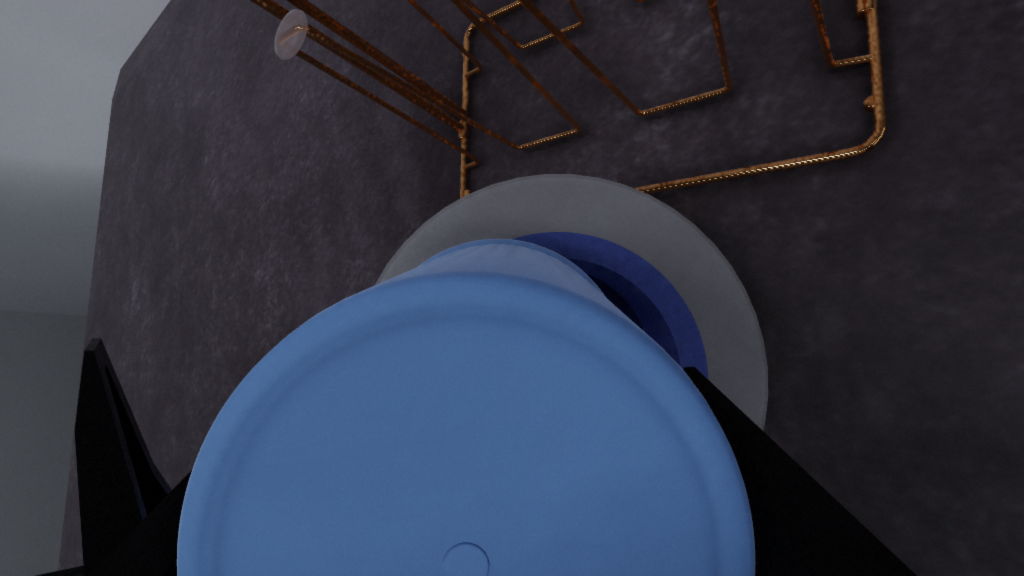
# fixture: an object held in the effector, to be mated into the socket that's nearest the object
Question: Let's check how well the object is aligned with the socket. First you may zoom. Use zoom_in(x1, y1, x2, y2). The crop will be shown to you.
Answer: zoom_in(320, 16, 880, 576)
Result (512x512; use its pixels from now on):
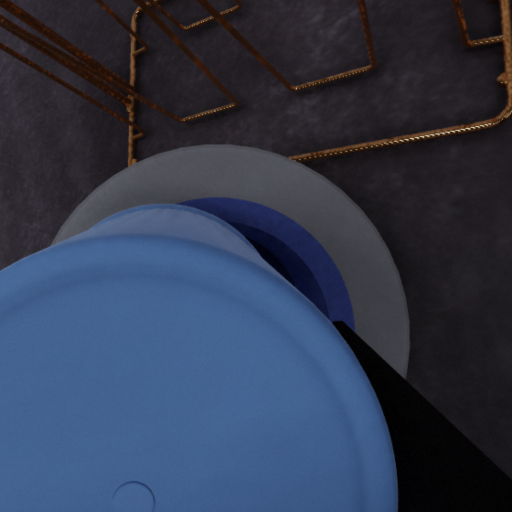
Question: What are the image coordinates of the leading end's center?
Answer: (162, 320)
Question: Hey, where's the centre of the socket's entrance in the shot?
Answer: (217, 332)
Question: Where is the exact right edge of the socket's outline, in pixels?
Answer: (330, 333)
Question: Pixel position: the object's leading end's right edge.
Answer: (278, 320)
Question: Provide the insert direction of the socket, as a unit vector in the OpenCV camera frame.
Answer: [0.01, 0.04, 1.00]
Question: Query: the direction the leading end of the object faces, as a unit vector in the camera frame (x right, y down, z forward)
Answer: [0.00, -0.01, 1.00]
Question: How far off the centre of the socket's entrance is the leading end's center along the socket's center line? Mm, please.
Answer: Unclear from nearly end-on: roughly 3 to 20 mm. A side view would help.
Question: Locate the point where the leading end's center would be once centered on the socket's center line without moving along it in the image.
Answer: (220, 337)
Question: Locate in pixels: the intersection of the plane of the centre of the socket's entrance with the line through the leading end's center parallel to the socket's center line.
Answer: (163, 317)
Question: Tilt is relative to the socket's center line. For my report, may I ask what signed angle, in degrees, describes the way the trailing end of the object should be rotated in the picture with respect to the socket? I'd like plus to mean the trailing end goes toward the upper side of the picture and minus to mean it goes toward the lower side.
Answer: +3°
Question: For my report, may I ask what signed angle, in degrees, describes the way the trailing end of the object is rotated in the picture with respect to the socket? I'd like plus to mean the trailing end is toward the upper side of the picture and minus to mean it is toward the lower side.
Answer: -3°
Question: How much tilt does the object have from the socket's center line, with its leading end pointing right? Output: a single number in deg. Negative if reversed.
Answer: -1
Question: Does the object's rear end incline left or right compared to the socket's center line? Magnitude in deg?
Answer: 1 degree right
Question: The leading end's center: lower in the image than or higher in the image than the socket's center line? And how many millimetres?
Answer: 6 mm higher
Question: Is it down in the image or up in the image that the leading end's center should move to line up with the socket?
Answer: Down
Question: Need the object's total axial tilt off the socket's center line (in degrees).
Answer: 3
